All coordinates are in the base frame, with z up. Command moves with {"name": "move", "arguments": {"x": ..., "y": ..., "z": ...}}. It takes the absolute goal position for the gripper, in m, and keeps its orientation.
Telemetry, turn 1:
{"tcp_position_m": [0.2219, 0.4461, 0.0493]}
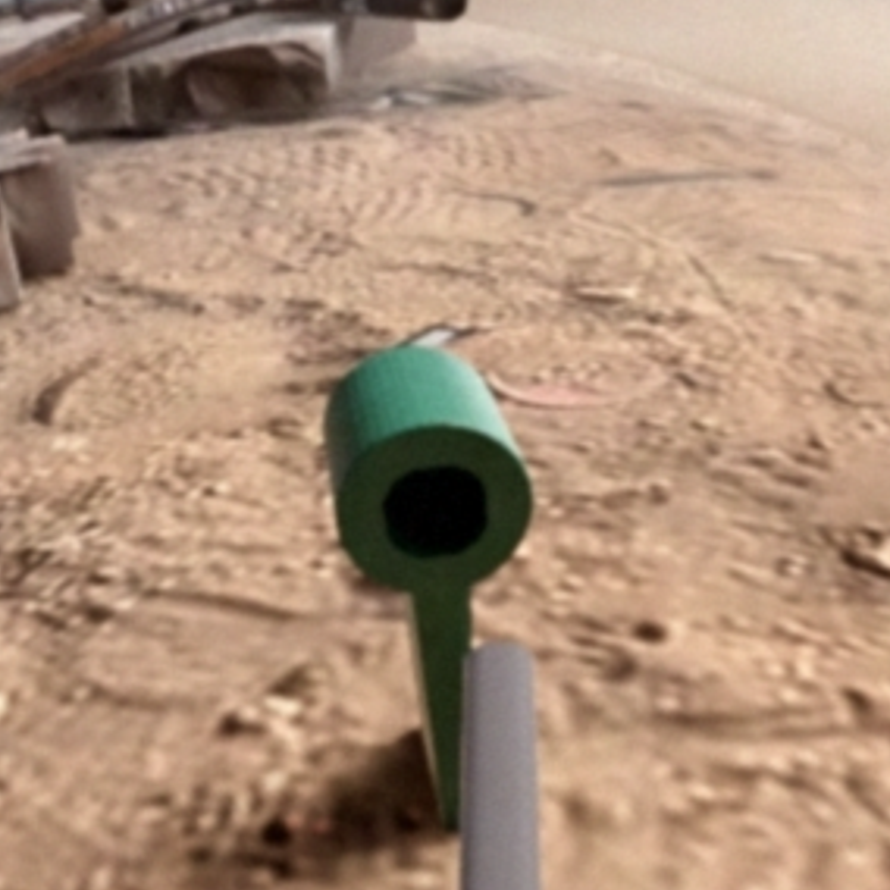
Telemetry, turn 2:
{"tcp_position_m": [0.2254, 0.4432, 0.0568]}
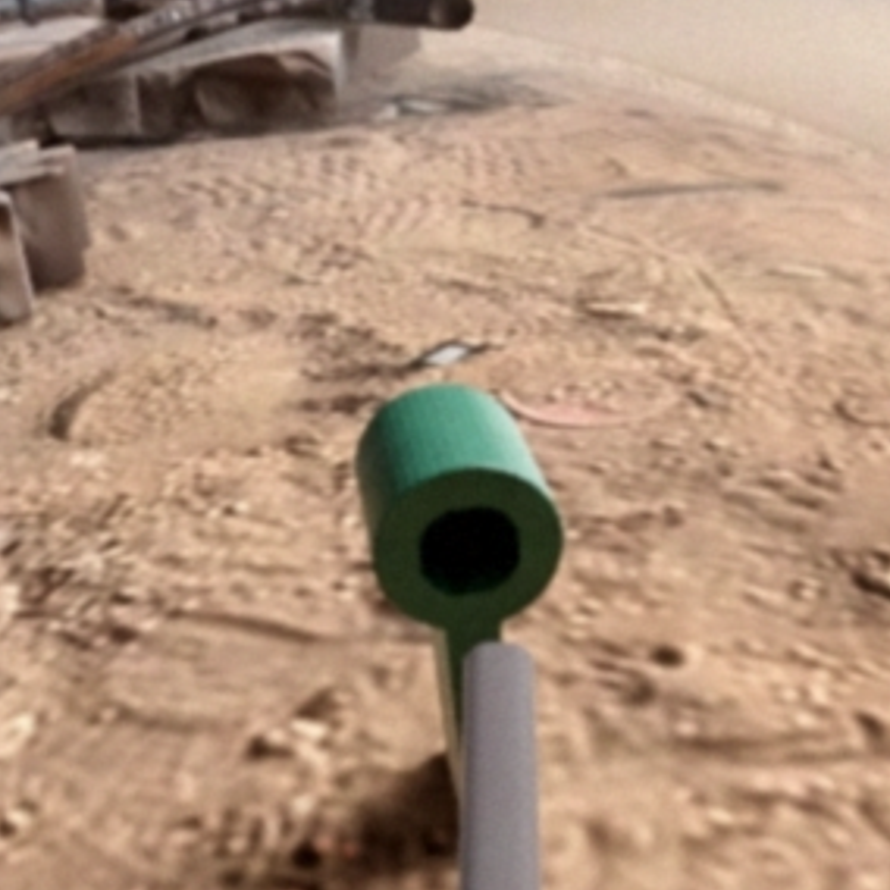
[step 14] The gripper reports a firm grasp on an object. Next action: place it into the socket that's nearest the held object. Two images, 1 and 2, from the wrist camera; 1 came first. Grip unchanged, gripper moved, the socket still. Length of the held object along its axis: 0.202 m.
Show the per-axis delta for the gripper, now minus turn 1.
[0.0035, -0.0029, 0.0075]
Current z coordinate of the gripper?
0.0568
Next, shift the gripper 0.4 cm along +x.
{"name": "move", "arguments": {"x": 0.2294, "y": 0.4432, "z": 0.0568}}
